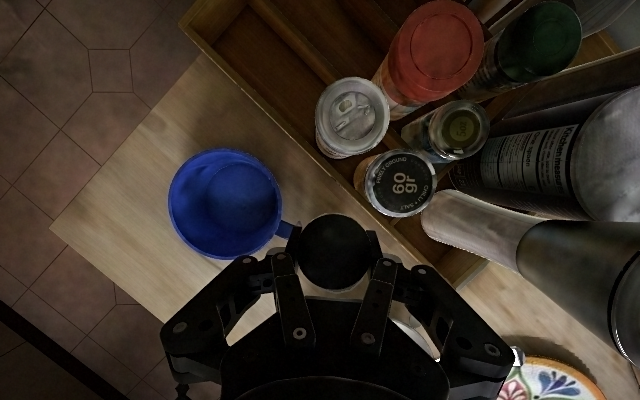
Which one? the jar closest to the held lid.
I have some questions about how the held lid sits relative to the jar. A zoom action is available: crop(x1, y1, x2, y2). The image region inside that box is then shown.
crop(240, 170, 400, 330)
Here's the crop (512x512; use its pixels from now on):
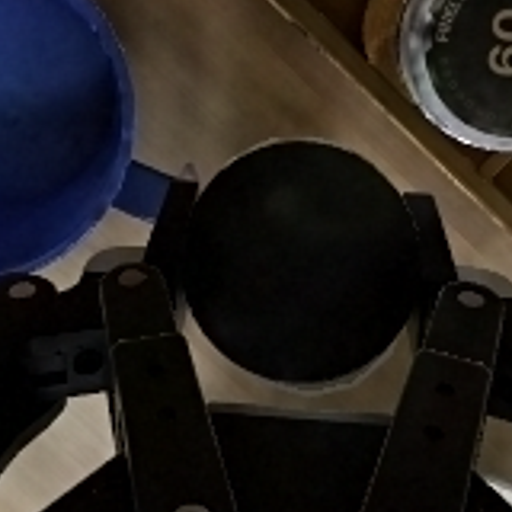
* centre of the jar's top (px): (312, 307)
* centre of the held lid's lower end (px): (299, 249)
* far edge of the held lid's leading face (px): (323, 359)
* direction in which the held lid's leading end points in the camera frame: [0.04, -0.01, 1.00]
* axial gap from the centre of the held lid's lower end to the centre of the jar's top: 6.8 mm
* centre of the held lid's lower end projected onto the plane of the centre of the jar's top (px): (297, 240)
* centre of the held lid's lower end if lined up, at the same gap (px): (315, 318)
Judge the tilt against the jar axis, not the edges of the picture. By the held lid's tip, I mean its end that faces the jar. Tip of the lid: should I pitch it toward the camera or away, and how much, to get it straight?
Toward, 8°
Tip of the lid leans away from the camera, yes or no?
Yes
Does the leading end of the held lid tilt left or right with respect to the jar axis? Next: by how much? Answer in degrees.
right, 2°
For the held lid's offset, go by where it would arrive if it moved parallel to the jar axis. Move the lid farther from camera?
Yes
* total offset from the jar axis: 17.0 mm
